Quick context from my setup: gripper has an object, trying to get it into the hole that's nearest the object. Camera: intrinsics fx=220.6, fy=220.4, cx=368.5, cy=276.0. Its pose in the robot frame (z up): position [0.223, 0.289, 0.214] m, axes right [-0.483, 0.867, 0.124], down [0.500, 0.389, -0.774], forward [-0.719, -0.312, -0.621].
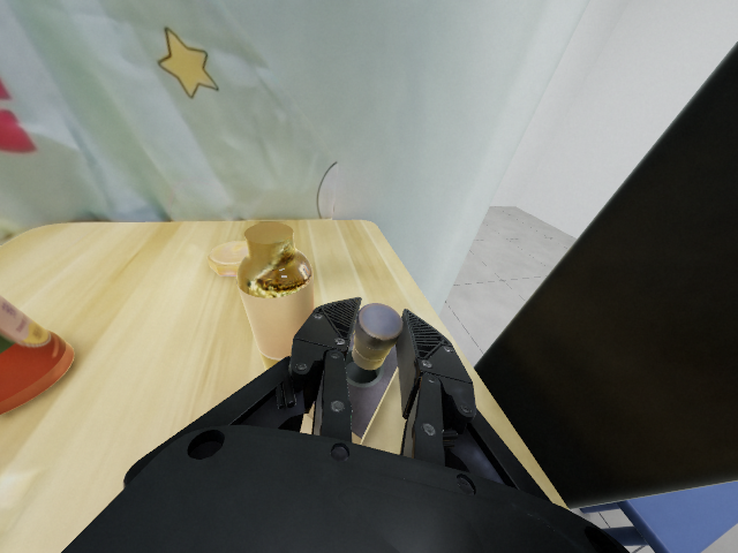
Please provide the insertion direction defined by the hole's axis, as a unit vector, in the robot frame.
[0.00, 0.00, -1.00]
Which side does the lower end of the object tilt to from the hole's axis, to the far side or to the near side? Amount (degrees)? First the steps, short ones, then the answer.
If it were straight, the object would be seen about 32° from end-on
It's seen about 34° from end-on
Its upper end leans 34 - 32 = 2° to the far side, so its lower end points to the near side
Answer: 2° to the near side
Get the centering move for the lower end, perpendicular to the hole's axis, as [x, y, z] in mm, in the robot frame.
[1.0, -3.2, 0.0]
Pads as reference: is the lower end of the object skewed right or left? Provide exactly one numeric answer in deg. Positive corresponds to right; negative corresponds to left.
1
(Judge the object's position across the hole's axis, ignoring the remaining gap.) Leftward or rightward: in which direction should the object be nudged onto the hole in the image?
Leftward
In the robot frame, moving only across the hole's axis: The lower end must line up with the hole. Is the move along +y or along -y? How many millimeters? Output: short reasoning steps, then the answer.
Move right ≈ -3.4 mm, along [-0.33, 0.94, 0.00]
Move to the far side ≈ 0.1 mm, along [-0.94, -0.33, 0.00]
y: -3.4 × 0.94 + 0.1 × -0.33 = -3.2 mm
Answer: 3.2 mm -y
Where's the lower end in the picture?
(368, 354)
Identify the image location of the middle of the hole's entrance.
(362, 364)
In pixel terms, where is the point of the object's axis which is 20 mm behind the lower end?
(373, 340)
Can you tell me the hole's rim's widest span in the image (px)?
38
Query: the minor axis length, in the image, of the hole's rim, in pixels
35
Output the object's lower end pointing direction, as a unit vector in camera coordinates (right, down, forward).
[-0.19, 0.77, 0.61]
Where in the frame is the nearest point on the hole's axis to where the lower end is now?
(364, 353)
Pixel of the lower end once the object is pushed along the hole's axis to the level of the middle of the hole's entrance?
(365, 365)
